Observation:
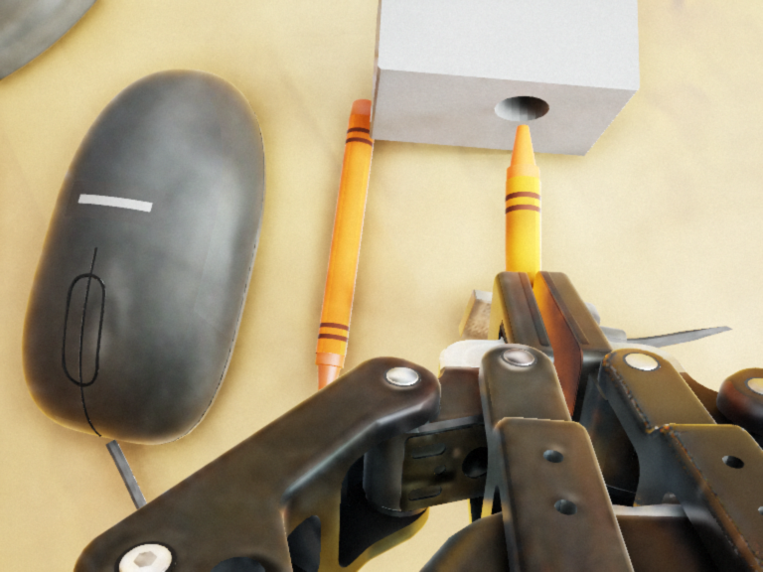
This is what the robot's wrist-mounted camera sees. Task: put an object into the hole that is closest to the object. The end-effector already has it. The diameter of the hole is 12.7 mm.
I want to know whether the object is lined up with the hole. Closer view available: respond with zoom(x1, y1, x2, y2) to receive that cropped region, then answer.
zoom(430, 50, 640, 260)
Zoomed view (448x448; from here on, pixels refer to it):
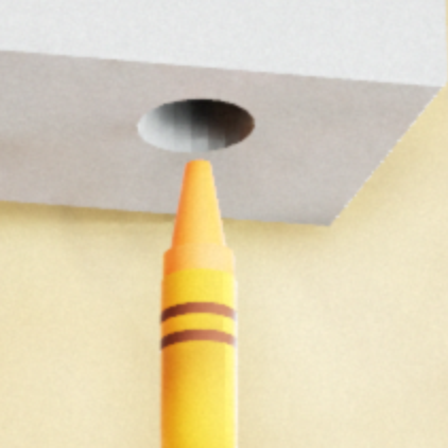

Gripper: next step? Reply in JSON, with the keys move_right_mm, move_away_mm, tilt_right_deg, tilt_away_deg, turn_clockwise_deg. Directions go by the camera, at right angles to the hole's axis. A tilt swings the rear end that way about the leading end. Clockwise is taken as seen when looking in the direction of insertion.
{"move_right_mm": -0.3, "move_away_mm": 1.6, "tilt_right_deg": -1, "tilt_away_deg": -1, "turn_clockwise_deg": 0}
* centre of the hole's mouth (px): [195, 126]
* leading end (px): [197, 162]
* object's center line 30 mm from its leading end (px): [198, 425]
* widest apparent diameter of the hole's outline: 117 px
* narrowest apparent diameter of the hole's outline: 53 px
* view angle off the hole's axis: 63 deg
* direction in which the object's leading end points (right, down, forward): [0.04, -0.97, 0.23]
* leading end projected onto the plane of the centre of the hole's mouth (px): [198, 119]
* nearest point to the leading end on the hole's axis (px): [195, 168]
